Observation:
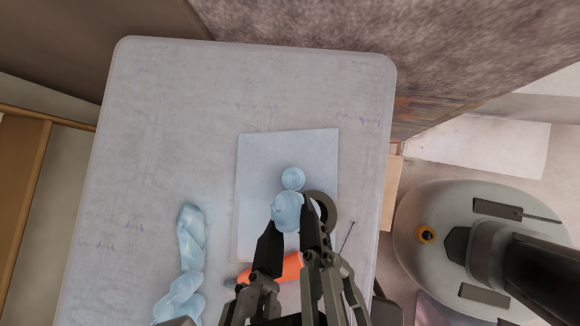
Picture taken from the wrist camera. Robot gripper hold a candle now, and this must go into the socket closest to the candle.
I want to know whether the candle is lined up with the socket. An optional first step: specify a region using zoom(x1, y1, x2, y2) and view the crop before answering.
zoom(240, 180, 340, 280)
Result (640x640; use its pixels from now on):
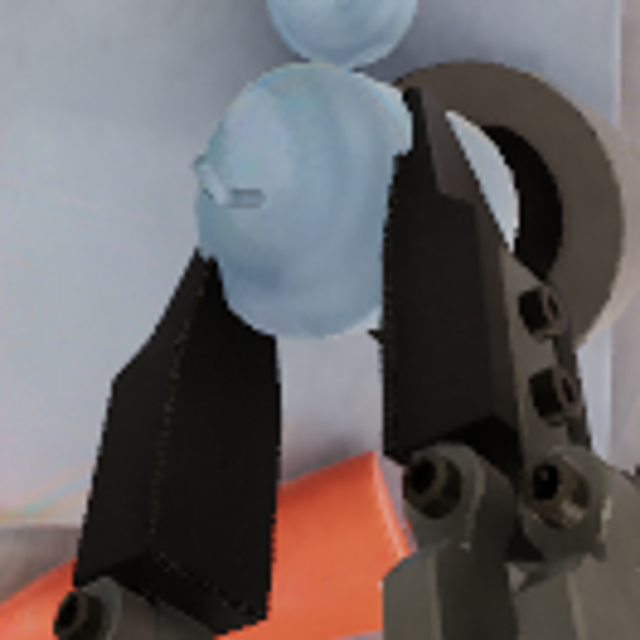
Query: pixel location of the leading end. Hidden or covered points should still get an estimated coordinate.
(430, 210)
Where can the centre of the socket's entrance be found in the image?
(465, 215)
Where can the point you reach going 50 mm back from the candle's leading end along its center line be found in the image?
(257, 191)
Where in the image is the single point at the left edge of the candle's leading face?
(347, 211)
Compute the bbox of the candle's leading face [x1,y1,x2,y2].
[347, 112, 520, 314]
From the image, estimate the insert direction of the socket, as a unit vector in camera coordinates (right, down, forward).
[0.38, 0.26, 0.89]
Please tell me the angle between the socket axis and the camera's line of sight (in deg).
15°
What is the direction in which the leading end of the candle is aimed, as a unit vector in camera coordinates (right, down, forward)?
[0.54, 0.29, 0.79]
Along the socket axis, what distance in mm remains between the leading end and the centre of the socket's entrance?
Can't tell exactly from this far: about 29 to 52 mm. A closer look would settle it.
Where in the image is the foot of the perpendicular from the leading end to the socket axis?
(415, 216)
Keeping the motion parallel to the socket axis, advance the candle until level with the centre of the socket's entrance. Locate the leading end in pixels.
(478, 210)
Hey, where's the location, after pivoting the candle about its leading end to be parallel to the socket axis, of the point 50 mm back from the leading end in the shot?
(317, 211)
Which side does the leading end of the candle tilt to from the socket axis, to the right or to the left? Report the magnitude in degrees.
Right, 11°
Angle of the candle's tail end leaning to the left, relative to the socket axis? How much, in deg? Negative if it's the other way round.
+11
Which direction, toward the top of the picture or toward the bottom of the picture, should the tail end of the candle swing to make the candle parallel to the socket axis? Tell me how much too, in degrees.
Down, 3°
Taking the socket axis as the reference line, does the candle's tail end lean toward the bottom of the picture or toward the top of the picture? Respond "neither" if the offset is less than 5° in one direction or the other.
neither
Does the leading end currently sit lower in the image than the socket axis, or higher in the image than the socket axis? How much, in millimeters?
Higher, 1.0 mm
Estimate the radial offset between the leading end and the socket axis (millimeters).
2.9 mm
